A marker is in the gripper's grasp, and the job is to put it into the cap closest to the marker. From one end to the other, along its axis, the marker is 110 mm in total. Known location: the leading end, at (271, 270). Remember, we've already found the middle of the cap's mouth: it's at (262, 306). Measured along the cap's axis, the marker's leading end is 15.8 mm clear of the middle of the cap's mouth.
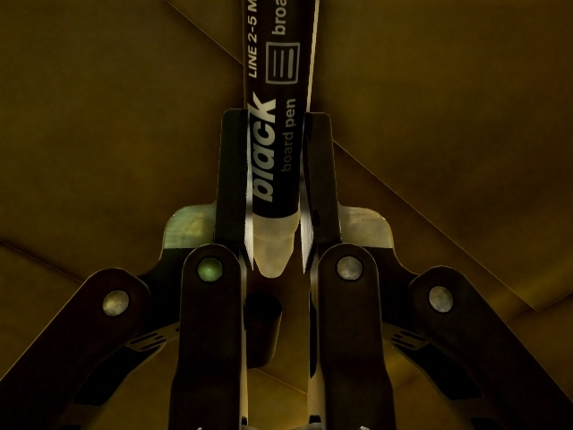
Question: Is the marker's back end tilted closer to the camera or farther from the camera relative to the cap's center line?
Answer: Closer

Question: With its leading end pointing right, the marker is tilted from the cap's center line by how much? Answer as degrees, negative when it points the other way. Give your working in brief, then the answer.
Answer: Leading end at (271, 270)
50 mm back along its center line: (275, 139)
If it were straight, that would be at (305, 140)
The difference has a component of 29.0 px left
At about 3.48 px/mm, that's 29.0 / 3.48 = 8.3 mm
Its back end leans asin(8.3 / 50) = 10° that way, so its leading end points right
Final answer: 10

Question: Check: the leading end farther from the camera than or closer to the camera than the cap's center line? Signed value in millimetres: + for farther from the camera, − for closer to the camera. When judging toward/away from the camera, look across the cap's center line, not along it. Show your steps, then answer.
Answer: Leading end at (271, 270), cap at (262, 306)
Gap along the axis ≈ 15.8 mm
Pushed straight in, it lands at (262, 301)
Its miss has a component of 4.5 px farther from the camera
Scale that way ≈ 1.93 px/mm
Offset = 4.5 / 1.93 = 2.3 mm
Final answer: 2.3
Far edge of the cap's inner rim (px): (265, 293)
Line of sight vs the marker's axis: 48°
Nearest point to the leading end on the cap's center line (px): (270, 274)
